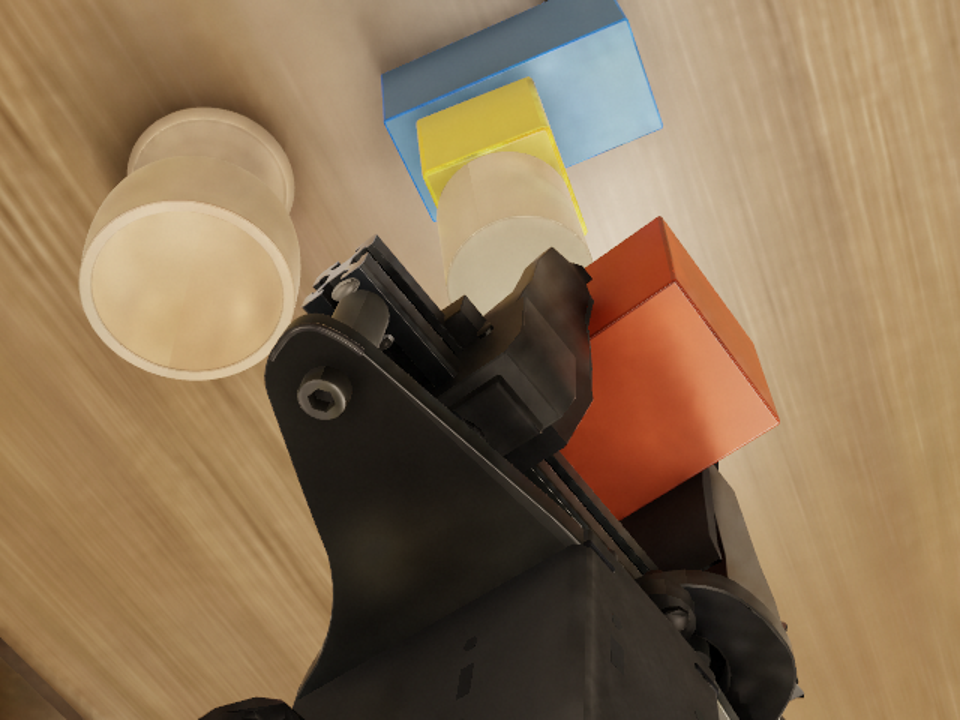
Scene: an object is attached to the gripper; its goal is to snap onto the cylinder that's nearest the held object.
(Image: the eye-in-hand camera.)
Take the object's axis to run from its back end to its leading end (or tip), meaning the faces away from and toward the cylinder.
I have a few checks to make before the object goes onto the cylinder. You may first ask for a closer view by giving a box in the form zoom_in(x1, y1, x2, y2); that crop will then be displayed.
zoom_in(310, 150, 820, 660)
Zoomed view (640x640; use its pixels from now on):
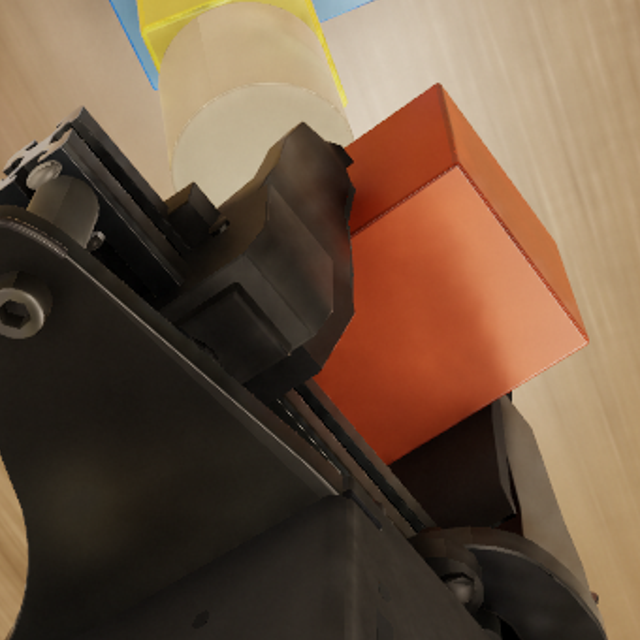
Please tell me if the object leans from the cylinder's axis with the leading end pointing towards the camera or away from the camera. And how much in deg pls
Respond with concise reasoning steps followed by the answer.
Leading end at (321, 282)
20 mm back along its center line: (322, 348)
If it were straight, that would be at (345, 370)
The difference has a component of 23.6 px towards the camera
At about 5.87 px/mm, that's 23.6 / 5.87 = 4.0 mm
Its back end leans asin(4.0 / 20) = 12° that way, so its leading end points away from the camera
=> away, 12 degrees
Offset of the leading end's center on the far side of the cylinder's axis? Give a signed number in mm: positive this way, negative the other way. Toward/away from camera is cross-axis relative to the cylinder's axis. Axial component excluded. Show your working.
Leading end at (321, 282), cylinder at (264, 166)
Gap along the axis ≈ 29.7 mm
Pushed straight on, it lands at (292, 174)
Its miss has a component of 14.8 px away from the camera
Scale that way ≈ 5.32 px/mm
Offset = 14.8 / 5.32 = 2.8 mm
=> 2.8
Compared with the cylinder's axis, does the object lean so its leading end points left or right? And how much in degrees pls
right, 6 degrees
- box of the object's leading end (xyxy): [94, 80, 559, 459]
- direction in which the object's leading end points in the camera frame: [0.06, -0.42, 0.90]
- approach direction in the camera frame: [-0.10, -0.57, 0.82]
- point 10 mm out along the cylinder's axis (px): (272, 200)
